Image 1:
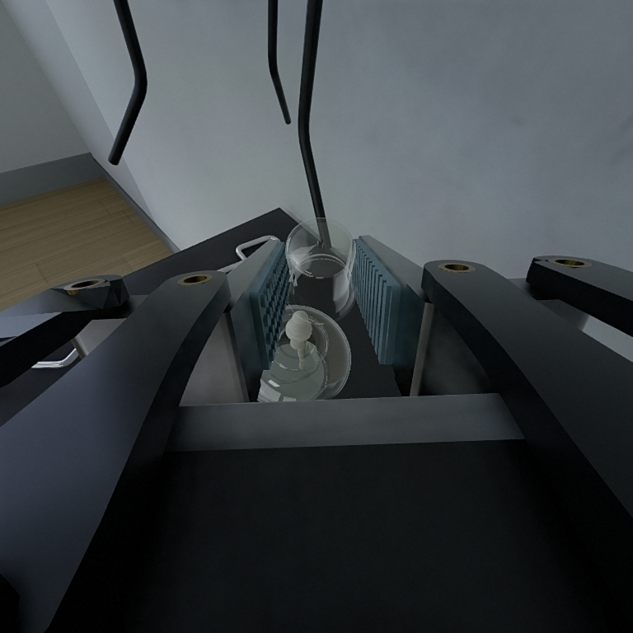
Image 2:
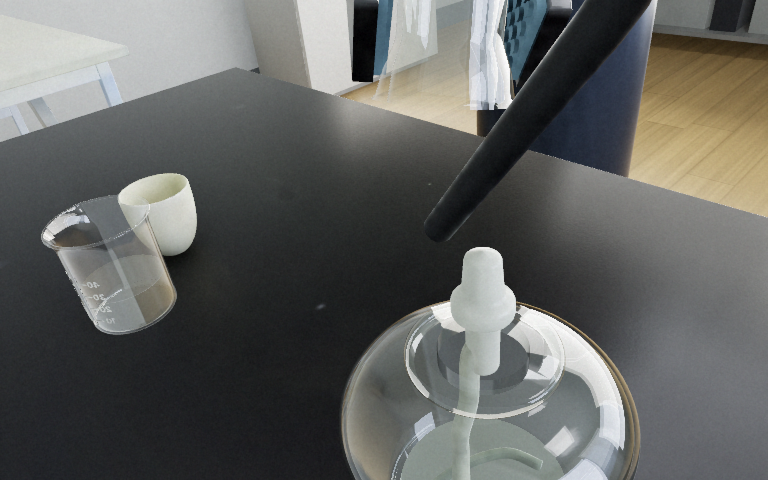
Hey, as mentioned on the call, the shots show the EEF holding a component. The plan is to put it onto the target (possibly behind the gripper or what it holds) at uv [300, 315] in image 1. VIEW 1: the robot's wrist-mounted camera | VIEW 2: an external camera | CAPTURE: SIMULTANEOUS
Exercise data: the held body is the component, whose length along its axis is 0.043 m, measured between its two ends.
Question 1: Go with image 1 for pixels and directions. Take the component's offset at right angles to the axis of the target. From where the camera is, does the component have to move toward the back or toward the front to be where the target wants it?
back
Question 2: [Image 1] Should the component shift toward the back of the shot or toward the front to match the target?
Toward the back
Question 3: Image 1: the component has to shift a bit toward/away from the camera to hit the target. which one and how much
away, 7.3 mm
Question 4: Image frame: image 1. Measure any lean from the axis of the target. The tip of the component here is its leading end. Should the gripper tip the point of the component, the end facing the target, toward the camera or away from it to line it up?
Toward the camera
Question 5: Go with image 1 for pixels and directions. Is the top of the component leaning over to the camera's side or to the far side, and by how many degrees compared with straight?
To the camera's side, 16 degrees.
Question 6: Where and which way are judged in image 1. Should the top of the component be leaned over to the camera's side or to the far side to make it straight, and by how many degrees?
To the far side, 16 degrees.
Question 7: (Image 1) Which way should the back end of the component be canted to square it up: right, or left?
It should be canted right.
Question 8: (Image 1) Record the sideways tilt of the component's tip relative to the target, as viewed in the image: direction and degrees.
Right, 6°
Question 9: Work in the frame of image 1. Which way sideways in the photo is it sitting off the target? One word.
right
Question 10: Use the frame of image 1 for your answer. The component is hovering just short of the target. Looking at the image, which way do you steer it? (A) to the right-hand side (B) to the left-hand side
B
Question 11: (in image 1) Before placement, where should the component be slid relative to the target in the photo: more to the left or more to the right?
It should be slid more to the left.
